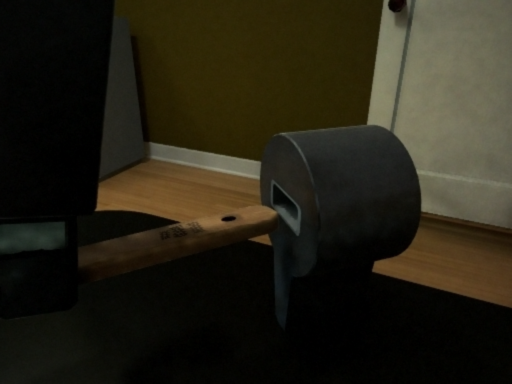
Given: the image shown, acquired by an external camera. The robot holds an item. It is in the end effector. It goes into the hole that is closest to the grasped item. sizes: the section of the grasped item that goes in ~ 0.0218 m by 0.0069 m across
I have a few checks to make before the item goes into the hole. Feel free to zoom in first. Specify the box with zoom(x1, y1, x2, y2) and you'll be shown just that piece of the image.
zoom(60, 70, 330, 340)
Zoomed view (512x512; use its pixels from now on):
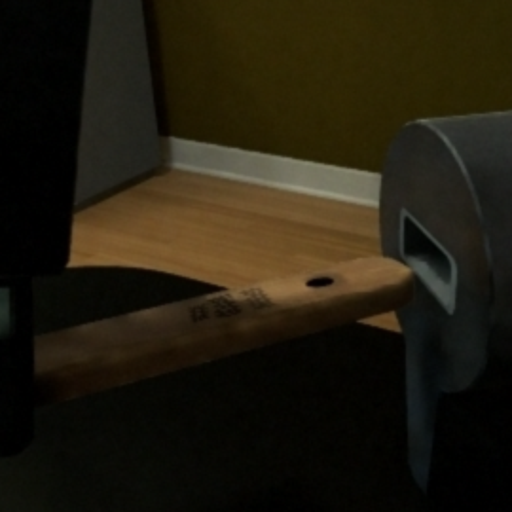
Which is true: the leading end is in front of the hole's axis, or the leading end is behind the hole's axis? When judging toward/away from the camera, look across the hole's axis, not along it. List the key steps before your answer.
Leading end at (406, 275), hole at (425, 258)
Gap along the axis ≈ 4.3 mm
Pushed straight in, it lands at (424, 272)
Its miss has a component of 3.7 px away from the viewer
Scale that way ≈ 1.62 px/mm
Offset = 3.7 / 1.62 = 2.3 mm
So: Behind
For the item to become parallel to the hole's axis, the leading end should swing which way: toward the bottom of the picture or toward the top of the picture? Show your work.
Leading end at (406, 275)
50 mm back along its center line: (187, 327)
If it were straight, that would be at (182, 313)
The difference has a component of 14.0 px toward the bottom of the picture
At about 4.92 px/mm, that's 14.0 / 4.92 = 2.8 mm
Its tail end leans asin(2.8 / 50) = 3° that way, so its leading end points toward the top of the picture
So: Down
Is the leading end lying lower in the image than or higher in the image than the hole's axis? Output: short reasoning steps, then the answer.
Leading end at (406, 275), hole at (425, 258)
Gap along the axis ≈ 4.3 mm
Pushed straight in, it lands at (424, 272)
Its miss has a component of 14.4 px toward the bottom of the picture
Scale that way ≈ 4.38 px/mm
Offset = 14.4 / 4.38 = 3.3 mm
So: Lower
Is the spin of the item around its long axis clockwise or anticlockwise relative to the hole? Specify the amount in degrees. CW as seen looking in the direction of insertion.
12 deg anticlockwise
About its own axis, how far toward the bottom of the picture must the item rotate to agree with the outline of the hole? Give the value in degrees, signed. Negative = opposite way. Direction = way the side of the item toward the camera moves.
+12
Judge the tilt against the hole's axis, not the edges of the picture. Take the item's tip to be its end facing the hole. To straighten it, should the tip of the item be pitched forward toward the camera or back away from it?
The tip should be pitched forward toward the camera.
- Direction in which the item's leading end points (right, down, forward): [0.90, -0.18, 0.39]
